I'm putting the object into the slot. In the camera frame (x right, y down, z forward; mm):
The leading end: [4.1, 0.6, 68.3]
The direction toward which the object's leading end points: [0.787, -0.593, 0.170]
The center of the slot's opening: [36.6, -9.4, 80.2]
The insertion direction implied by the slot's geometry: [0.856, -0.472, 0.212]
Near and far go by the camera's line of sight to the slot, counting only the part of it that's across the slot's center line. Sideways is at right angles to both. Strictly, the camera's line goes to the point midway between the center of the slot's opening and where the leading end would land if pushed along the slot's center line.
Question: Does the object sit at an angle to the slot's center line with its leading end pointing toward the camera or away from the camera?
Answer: toward
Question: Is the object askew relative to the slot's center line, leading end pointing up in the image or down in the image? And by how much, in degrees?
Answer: up, 8 degrees
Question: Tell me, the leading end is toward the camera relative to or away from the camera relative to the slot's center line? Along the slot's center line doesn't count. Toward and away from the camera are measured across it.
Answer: toward
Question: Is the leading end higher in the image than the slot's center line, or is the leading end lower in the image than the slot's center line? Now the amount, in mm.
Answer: higher, 6.5 mm
